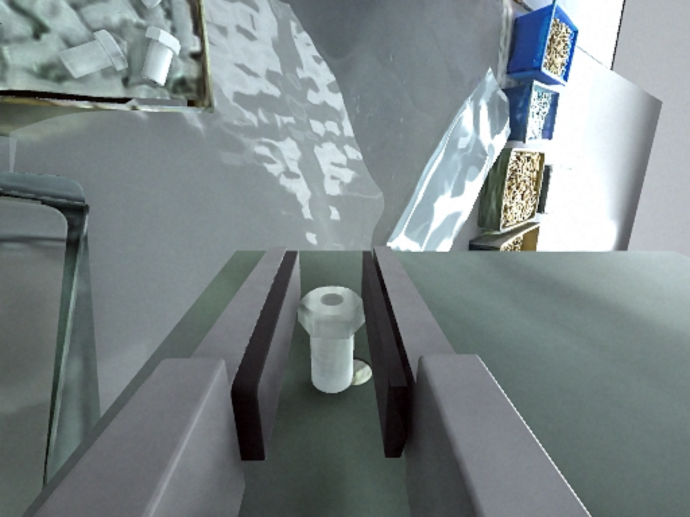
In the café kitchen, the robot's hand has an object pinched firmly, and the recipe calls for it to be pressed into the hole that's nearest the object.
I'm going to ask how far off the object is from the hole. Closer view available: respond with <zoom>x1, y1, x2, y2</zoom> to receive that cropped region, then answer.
<zoom>190, 230, 400, 440</zoom>
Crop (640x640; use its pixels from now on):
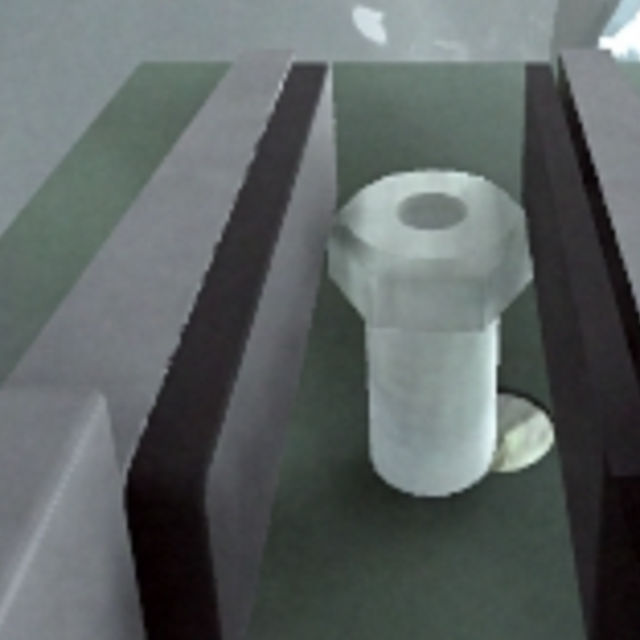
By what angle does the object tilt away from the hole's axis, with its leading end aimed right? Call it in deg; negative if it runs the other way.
-1
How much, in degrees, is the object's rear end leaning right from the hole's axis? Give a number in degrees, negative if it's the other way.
+1
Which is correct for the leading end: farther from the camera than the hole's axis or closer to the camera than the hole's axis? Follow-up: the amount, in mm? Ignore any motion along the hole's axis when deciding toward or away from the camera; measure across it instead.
5.3 mm closer
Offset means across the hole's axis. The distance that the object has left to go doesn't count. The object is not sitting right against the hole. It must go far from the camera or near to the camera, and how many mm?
Far from the camera, by 5.3 mm.
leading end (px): (432, 453)
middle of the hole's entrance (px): (495, 427)
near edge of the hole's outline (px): (496, 472)
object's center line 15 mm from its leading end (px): (432, 315)
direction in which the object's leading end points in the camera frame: [-0.01, 0.92, 0.40]
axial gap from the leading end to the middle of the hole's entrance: 1.9 mm
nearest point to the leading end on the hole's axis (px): (495, 411)
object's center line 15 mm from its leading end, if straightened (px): (430, 315)
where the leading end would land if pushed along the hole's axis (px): (433, 469)
